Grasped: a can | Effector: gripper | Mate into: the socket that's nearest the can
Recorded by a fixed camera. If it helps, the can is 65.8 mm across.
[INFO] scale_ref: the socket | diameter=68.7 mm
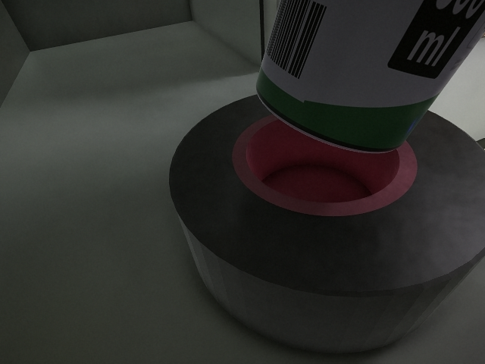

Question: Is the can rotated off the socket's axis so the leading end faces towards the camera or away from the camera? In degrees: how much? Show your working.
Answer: If it were straight, the can would be seen about 62° from end-on
It's seen about 70° from end-on
Its rear end leans 70 - 62 = 8° away from the camera, so its leading end points towards the camera
Final answer: 8 deg towards
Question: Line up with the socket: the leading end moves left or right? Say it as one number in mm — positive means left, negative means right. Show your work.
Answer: Leading end at [326, 111], socket at [318, 149]
Gap along the axis ≈ 17.9 mm
Pushed straight in, it lands at [321, 145]
Its miss has a component of 2.6 px right
Scale that way ≈ 2.18 px/mm
Offset = 2.6 / 2.18 = 1.2 mm
Final answer: 1.2
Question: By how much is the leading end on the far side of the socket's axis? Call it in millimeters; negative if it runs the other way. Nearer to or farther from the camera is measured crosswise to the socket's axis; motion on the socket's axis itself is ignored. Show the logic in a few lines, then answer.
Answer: Leading end at [326, 111], socket at [318, 149]
Gap along the axis ≈ 17.9 mm
Pushed straight in, it lands at [321, 145]
Its miss has a component of 4.5 px away from the camera
Scale that way ≈ 1.23 px/mm
Offset = 4.5 / 1.23 = 3.7 mm
Final answer: 3.7
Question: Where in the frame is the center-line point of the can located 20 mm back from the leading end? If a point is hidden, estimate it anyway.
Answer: [348, 65]
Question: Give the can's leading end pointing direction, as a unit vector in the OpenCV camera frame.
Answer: [-0.25, 0.74, 0.63]
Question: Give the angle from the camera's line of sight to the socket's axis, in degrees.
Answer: 54
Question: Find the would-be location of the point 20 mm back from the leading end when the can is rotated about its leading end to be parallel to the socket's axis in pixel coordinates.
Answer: [332, 64]
